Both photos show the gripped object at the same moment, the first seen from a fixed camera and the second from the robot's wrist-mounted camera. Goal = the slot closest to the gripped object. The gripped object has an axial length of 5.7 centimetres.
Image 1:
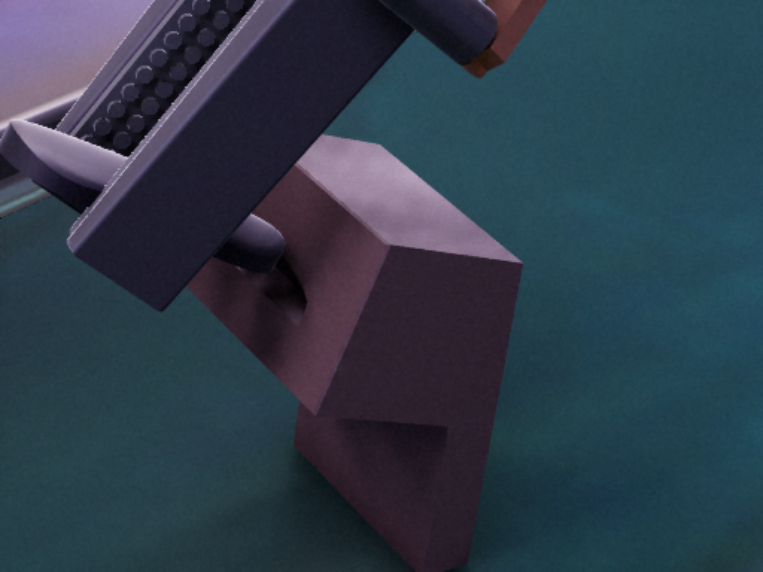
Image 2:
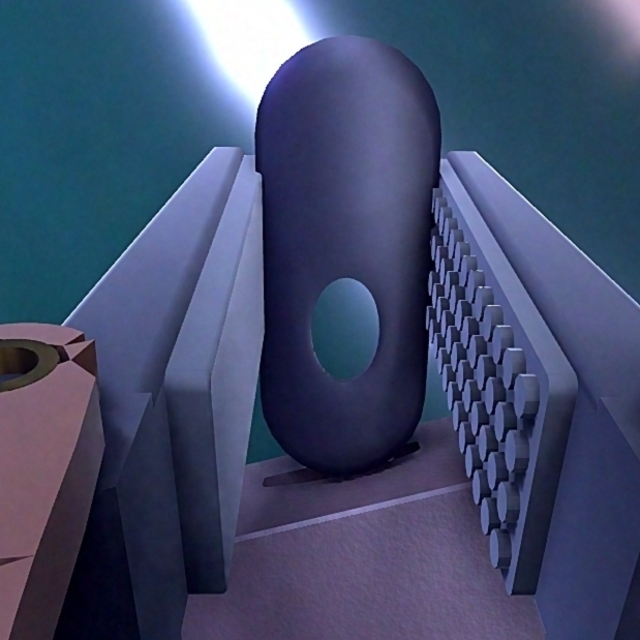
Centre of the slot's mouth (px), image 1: [271, 274]
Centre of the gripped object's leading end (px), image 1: [276, 247]
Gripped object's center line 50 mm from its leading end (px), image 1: [41, 151]
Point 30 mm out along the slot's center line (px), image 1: [140, 257]
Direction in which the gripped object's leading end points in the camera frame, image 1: [0.80, 0.33, 0.50]
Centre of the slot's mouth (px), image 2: [340, 467]
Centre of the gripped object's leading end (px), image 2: [341, 469]
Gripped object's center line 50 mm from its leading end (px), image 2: [348, 99]
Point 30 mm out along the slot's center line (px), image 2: [291, 272]
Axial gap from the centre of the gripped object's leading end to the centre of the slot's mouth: 1.1 mm
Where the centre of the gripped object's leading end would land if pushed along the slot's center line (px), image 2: [343, 476]
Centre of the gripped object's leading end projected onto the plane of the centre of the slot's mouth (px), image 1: [281, 248]

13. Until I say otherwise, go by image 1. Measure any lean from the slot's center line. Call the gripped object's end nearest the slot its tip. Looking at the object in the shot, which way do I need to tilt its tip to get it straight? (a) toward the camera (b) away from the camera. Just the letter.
b

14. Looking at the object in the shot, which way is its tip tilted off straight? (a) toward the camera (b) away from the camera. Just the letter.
a

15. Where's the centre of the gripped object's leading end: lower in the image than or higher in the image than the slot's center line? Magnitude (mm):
Higher, 5.0 mm

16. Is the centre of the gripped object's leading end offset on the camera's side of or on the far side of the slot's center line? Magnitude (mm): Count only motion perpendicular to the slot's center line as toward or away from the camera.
Camera's side, 1.8 mm

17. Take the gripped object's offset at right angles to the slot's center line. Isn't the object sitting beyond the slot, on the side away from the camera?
No

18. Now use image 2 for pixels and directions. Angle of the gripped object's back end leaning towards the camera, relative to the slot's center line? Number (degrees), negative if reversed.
9

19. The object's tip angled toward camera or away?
away

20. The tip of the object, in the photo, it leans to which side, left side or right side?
left

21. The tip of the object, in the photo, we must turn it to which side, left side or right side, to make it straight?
right
